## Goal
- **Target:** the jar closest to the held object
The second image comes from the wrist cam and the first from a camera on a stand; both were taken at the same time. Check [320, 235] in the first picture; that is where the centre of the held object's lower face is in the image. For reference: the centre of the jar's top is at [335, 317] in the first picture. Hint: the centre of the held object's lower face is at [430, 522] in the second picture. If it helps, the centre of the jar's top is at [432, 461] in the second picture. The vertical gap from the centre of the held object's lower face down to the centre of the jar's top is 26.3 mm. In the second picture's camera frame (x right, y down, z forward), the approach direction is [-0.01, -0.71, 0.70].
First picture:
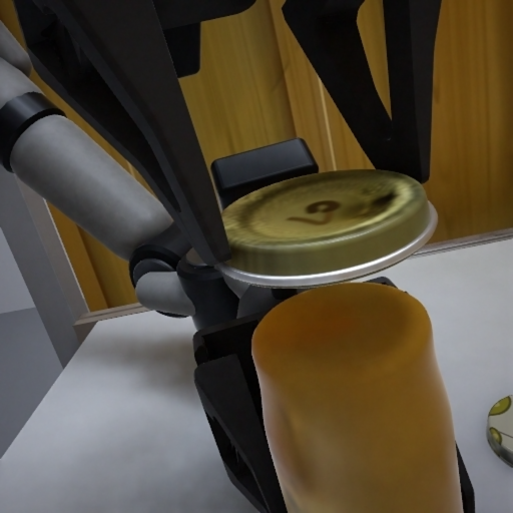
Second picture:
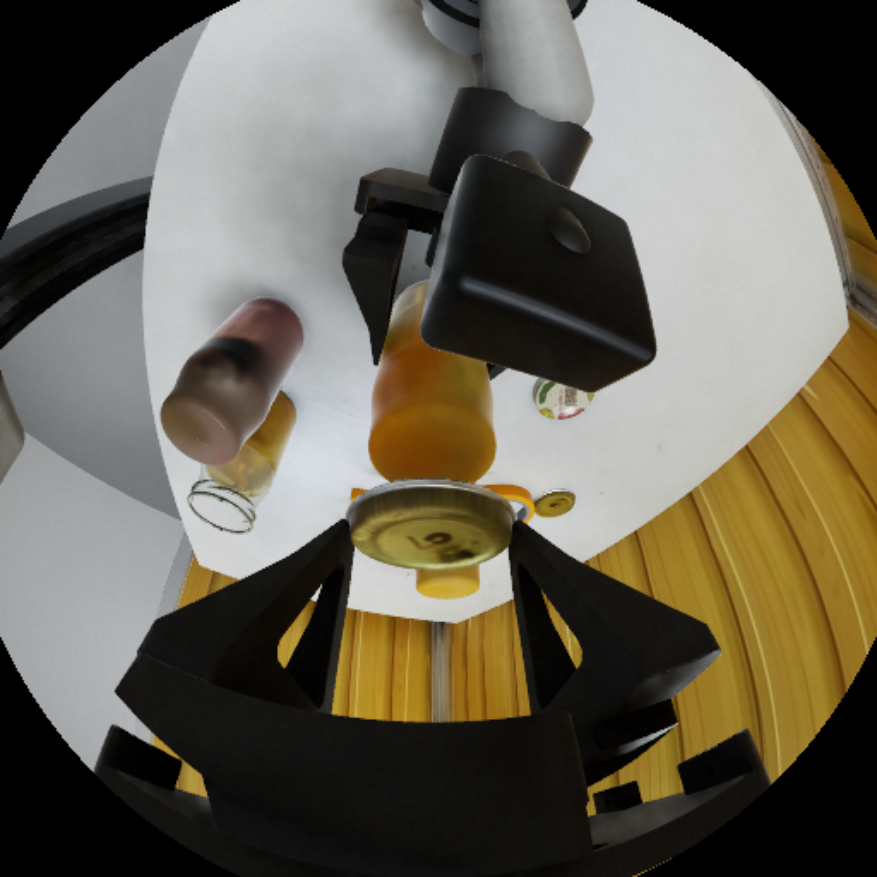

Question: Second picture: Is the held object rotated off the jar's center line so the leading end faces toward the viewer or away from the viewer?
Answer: toward
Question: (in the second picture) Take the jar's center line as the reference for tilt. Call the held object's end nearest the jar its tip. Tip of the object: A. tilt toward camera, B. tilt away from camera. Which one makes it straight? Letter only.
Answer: B
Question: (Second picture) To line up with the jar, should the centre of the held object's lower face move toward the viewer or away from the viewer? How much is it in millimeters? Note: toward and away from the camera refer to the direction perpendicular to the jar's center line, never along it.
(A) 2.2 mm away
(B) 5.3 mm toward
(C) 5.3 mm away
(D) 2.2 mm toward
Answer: D
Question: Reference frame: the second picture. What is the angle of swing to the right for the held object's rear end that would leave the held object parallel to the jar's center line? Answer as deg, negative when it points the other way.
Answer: 1
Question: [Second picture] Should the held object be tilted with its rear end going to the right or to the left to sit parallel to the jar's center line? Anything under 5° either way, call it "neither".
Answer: neither
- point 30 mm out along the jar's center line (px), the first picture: [315, 220]
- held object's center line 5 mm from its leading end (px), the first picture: [317, 217]
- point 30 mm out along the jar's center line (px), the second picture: [432, 528]
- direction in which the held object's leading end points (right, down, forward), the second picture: [0.00, -0.76, 0.65]
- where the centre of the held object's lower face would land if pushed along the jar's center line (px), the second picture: [431, 464]
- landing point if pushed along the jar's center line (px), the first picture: [337, 320]
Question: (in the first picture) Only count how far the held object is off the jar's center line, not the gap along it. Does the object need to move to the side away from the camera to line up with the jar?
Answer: Yes
